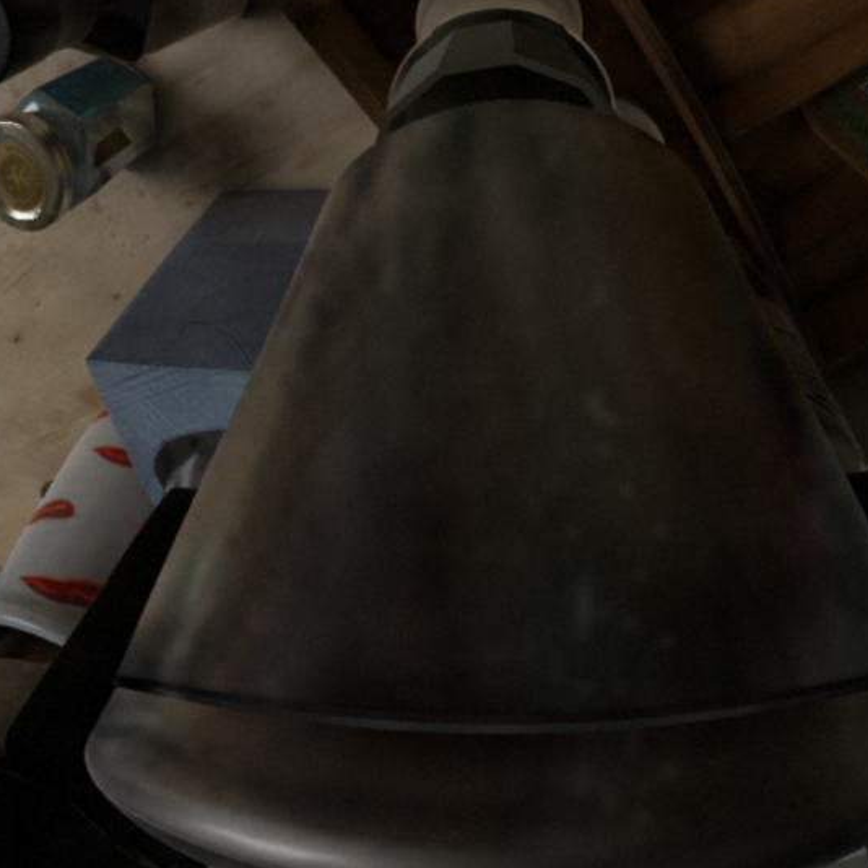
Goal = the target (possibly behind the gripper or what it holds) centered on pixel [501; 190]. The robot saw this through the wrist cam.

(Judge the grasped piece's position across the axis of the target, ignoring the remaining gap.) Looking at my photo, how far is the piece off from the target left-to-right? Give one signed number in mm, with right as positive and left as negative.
+2 mm
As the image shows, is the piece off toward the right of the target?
Yes
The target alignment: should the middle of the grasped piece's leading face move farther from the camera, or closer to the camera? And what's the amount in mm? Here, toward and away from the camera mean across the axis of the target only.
0 mm
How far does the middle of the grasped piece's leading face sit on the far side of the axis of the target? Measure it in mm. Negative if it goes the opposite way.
0
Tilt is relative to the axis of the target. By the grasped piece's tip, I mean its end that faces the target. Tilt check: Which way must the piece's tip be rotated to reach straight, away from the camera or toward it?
The tip must be rotated 16° away from the camera.
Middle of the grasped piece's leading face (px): (516, 268)
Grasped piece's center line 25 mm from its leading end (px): (520, 455)
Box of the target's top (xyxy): [367, 55, 635, 303]
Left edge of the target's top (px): (366, 194)
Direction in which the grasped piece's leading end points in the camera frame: [0.02, -0.73, 0.68]
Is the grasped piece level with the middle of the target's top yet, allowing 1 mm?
No
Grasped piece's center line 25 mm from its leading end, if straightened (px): (521, 411)
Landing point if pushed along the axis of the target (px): (512, 187)
